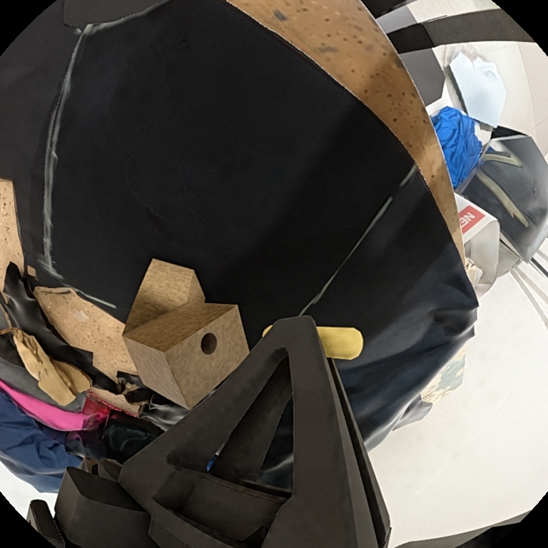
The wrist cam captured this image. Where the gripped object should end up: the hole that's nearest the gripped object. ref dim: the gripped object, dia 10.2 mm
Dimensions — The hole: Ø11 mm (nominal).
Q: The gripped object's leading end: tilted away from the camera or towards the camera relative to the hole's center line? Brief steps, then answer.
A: If it were straight, the gripped object would be seen about 58° from end-on
It's seen about 51° from end-on
Its rear end leans 58 - 51 = 7° towards the camera, so its leading end points away from the camera
Answer: Away
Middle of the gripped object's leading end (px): (266, 336)
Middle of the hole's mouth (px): (209, 343)
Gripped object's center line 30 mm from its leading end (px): (335, 342)
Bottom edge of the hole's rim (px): (207, 355)
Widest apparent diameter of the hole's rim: 22 px
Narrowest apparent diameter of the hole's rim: 16 px
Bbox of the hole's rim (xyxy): [200, 332, 216, 354]
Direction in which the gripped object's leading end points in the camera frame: [-0.79, 0.07, 0.61]
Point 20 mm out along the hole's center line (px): (241, 350)
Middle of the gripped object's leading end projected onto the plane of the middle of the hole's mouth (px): (210, 328)
